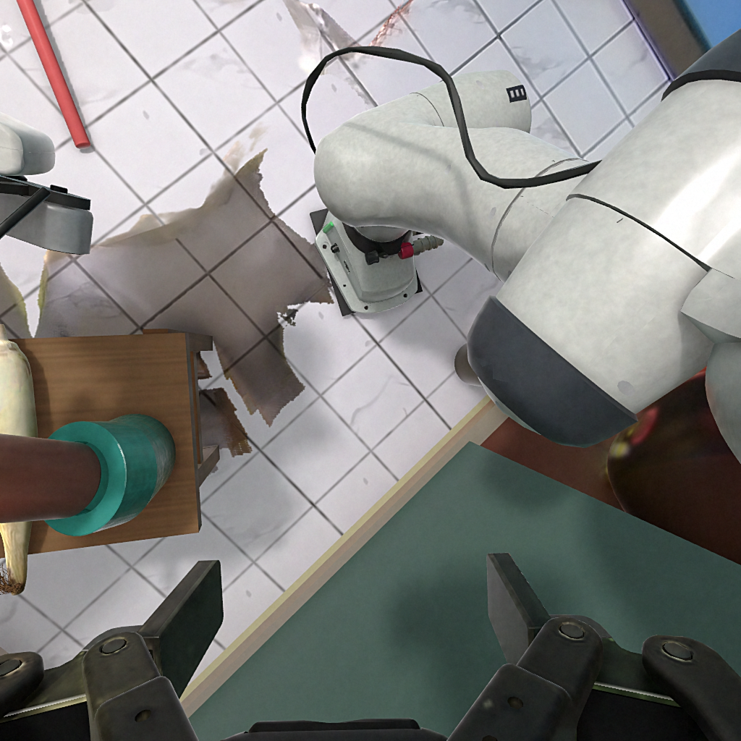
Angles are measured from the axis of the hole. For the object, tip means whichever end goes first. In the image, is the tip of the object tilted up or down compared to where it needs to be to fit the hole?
down
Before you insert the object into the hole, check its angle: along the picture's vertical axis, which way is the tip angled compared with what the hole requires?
Down
